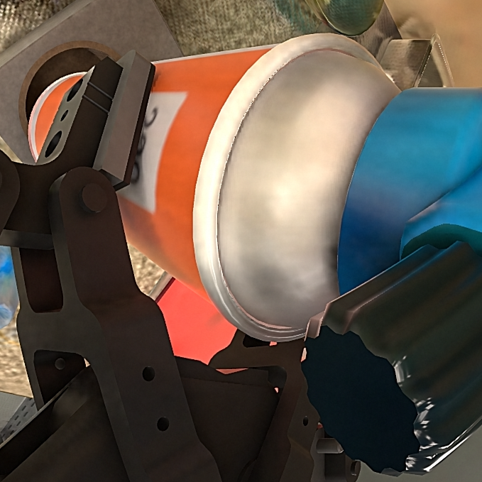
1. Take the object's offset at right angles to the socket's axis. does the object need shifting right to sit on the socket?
yes
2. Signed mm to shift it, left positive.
-2.8 mm
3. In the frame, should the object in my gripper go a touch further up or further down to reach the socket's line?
up
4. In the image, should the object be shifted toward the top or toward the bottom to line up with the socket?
Toward the top
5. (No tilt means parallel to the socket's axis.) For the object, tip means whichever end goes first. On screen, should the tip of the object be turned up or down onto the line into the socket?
up
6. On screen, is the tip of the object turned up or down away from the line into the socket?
down
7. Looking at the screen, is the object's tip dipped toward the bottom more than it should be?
Yes
